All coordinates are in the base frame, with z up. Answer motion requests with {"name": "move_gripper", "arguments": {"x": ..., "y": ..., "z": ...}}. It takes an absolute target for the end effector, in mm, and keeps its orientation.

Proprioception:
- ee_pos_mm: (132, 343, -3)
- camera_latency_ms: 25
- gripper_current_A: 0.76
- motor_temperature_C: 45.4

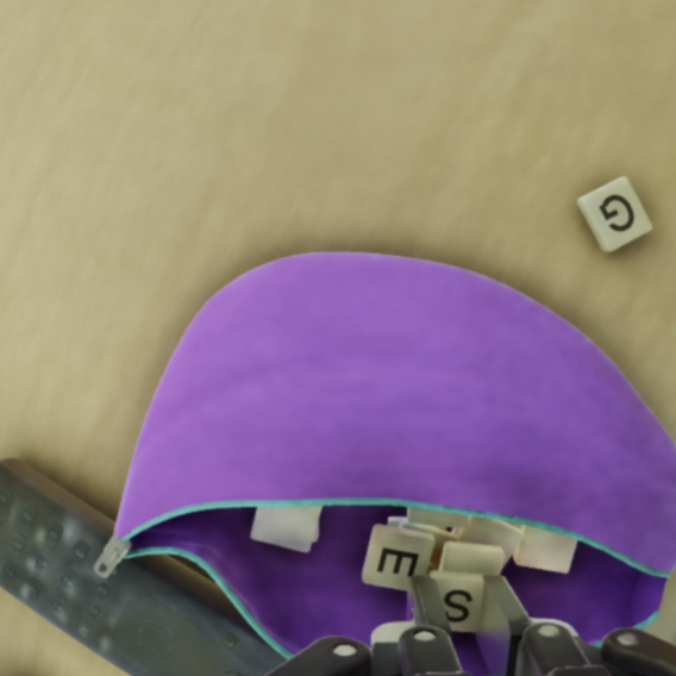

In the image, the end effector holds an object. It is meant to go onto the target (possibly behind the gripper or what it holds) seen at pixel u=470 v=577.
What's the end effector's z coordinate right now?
-3 mm
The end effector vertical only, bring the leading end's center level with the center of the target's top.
{"name": "move_gripper", "arguments": {"x": 132, "y": 343, "z": -5}}
